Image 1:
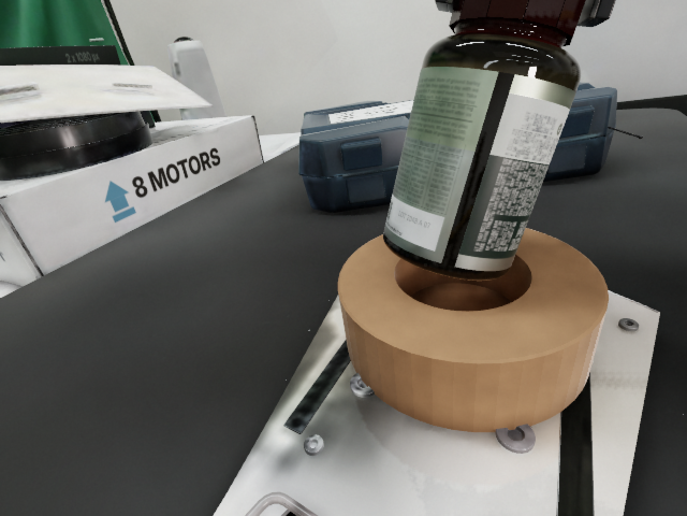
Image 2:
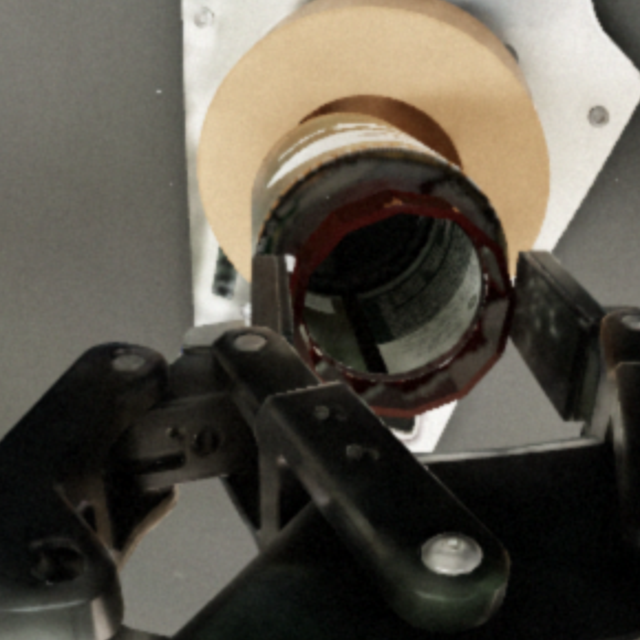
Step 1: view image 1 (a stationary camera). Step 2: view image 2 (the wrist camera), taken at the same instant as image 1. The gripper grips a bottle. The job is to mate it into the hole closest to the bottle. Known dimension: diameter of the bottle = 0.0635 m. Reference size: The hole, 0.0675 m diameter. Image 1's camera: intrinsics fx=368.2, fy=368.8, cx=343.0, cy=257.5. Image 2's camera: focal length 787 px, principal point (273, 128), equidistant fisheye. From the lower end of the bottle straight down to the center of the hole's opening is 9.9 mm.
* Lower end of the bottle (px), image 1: (442, 255)
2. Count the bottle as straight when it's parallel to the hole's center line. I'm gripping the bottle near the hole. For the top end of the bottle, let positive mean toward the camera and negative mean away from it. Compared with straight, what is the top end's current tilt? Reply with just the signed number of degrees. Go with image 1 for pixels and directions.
-12.3
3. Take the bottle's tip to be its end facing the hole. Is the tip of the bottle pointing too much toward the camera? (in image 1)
Yes
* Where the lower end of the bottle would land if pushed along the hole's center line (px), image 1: (442, 272)
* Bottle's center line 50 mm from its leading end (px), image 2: (363, 239)
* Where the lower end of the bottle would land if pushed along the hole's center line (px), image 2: (346, 190)
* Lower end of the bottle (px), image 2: (342, 202)
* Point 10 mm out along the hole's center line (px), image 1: (460, 253)
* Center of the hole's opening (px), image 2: (369, 185)
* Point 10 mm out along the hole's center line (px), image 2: (366, 197)
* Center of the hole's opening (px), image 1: (459, 270)
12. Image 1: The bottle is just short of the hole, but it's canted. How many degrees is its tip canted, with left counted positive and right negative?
+15.1°
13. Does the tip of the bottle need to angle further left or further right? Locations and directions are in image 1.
Further right
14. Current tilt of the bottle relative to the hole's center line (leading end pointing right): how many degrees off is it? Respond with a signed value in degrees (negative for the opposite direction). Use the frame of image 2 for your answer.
-10.9
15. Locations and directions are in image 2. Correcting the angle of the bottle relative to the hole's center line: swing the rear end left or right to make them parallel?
Left
